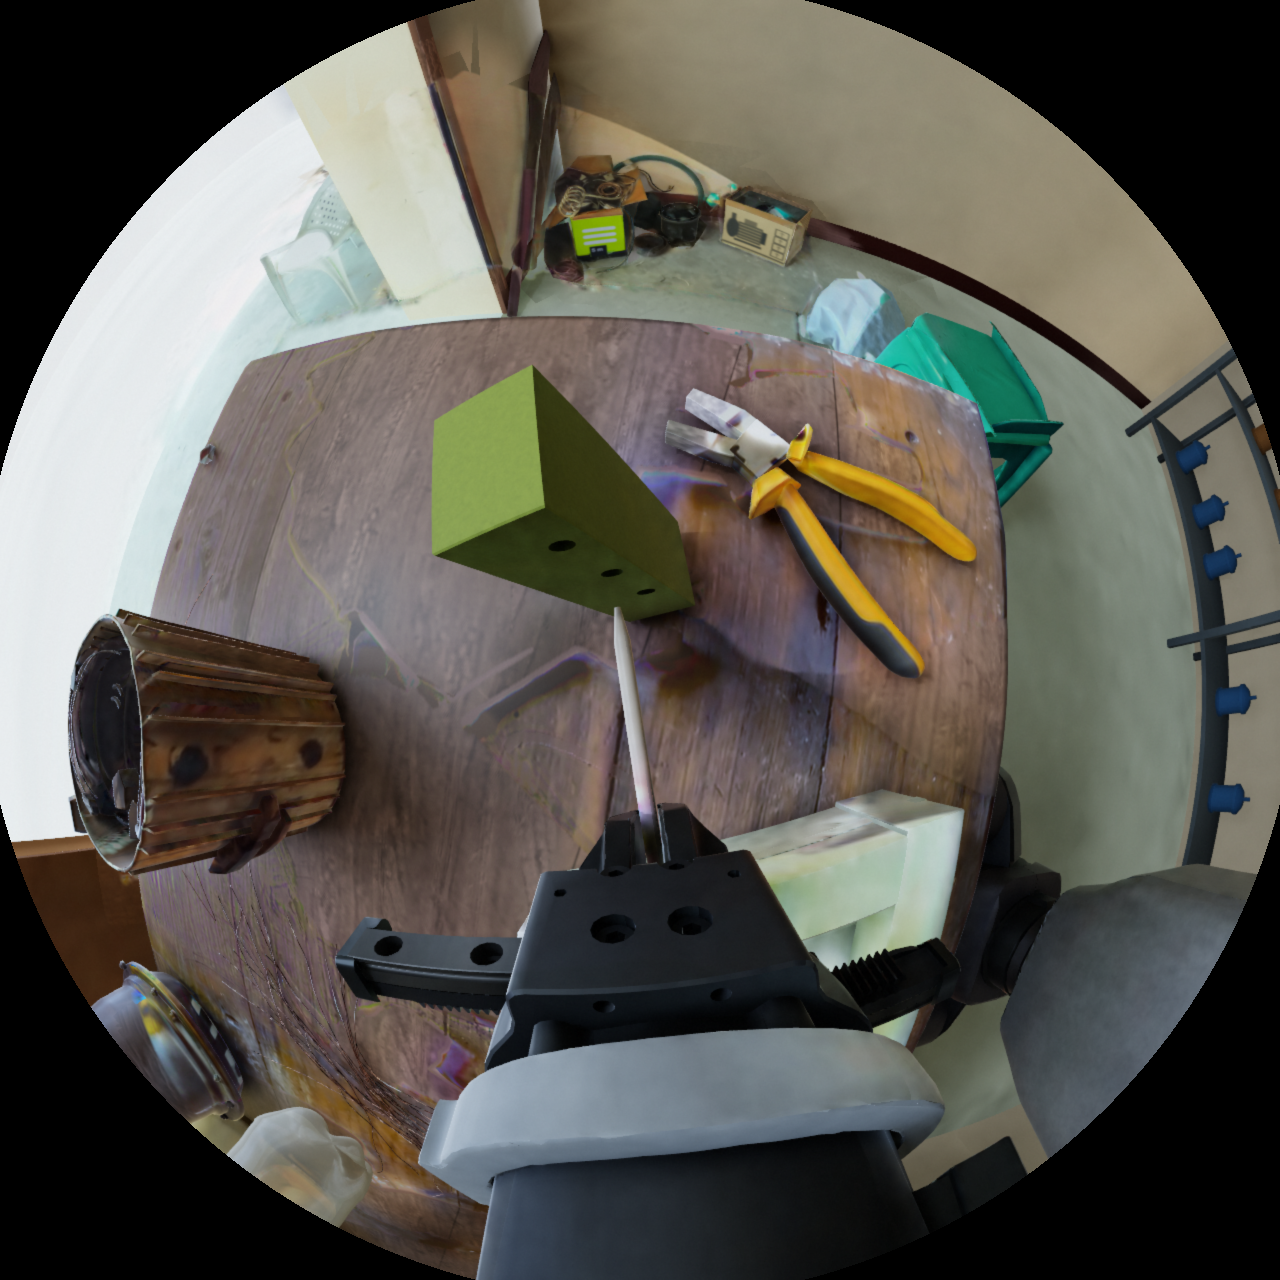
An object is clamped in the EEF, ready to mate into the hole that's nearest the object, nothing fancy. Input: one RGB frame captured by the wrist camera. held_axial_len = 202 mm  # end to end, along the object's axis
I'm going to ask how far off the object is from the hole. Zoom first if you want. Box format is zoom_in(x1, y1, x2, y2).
zoom_in(540, 530, 690, 680)
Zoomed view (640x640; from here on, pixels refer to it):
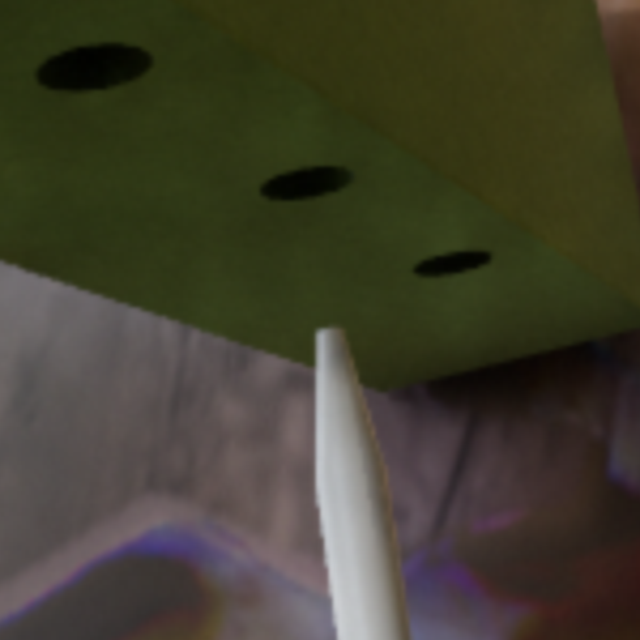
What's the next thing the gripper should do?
Tilt the object's rear end 4° further from the camera, pivoting on its leading end. Shift the object 1.6 mm nearer to the camera. Then push it straight in.
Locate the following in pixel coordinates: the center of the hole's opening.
[307, 183]
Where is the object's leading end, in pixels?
[330, 331]
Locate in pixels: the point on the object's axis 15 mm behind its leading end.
[357, 513]
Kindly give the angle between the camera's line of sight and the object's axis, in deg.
71°
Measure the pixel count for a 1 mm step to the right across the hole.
12.5
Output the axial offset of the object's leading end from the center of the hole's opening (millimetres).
11.9 mm
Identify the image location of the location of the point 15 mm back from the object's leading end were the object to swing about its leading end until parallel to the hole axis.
[360, 516]
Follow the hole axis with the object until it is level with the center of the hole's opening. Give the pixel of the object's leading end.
[306, 190]
